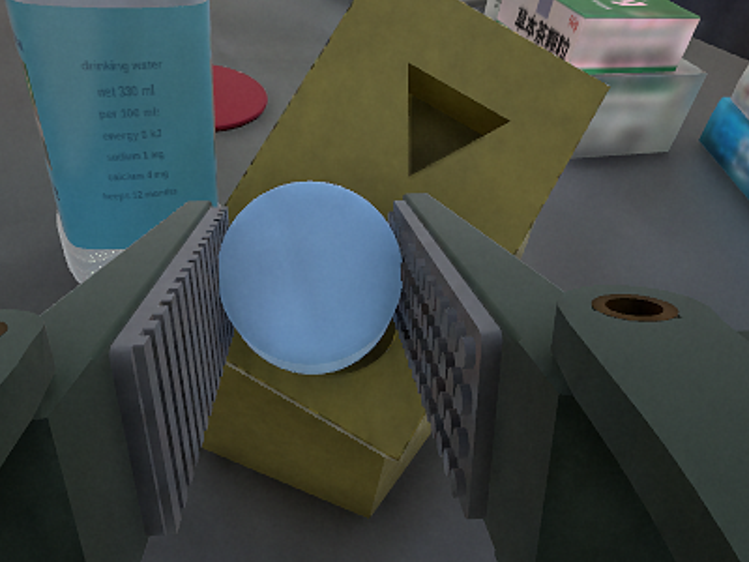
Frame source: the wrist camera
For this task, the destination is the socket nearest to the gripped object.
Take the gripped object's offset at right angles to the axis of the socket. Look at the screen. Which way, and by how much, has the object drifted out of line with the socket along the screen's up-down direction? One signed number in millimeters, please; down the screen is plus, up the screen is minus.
+2.2 mm

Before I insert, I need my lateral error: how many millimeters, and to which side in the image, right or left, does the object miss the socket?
4.5 mm, left

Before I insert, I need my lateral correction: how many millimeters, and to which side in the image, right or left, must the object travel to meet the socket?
4.5 mm, right
